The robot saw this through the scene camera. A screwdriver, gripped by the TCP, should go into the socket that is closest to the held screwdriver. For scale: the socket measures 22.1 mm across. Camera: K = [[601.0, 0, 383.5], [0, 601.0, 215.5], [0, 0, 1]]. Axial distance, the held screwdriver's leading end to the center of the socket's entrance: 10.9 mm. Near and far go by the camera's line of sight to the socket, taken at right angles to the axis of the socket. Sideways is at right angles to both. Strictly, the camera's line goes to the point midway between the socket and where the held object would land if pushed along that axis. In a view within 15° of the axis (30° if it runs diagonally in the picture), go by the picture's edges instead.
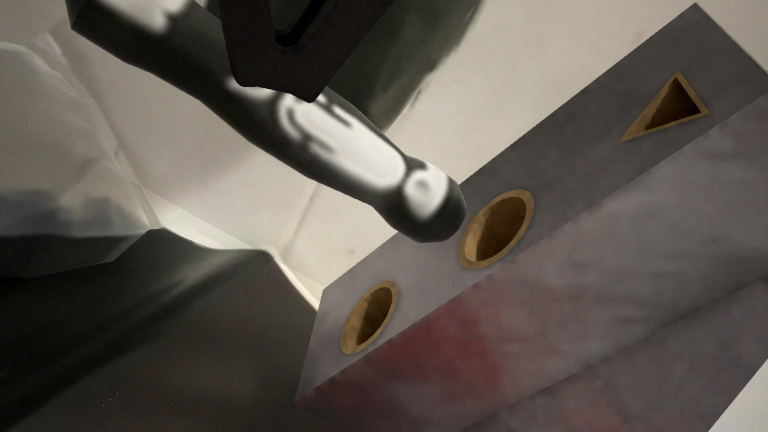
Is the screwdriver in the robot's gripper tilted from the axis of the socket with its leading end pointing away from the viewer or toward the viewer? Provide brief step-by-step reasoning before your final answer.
If it were straight, the screwdriver would be seen about 65° from end-on
It's seen about 57° from end-on
Its back end leans 65 - 57 = 8° toward the viewer, so its leading end points away from the viewer
Answer: away

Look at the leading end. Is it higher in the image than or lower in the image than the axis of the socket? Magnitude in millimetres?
lower, 6.6 mm

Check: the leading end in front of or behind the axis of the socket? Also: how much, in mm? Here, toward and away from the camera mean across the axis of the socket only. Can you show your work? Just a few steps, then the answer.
Leading end at (447, 219), socket at (494, 228)
Gap along the axis ≈ 10.9 mm
Pushed straight in, it lands at (474, 242)
Its miss has a component of 5.7 px away from the viewer
Scale that way ≈ 1.75 px/mm
Offset = 5.7 / 1.75 = 3.3 mm
Answer: behind, 3.3 mm

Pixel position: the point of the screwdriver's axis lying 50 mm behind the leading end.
(301, 121)

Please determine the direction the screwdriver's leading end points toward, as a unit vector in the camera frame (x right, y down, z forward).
[0.75, 0.47, 0.47]

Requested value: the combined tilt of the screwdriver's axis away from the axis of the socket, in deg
10°
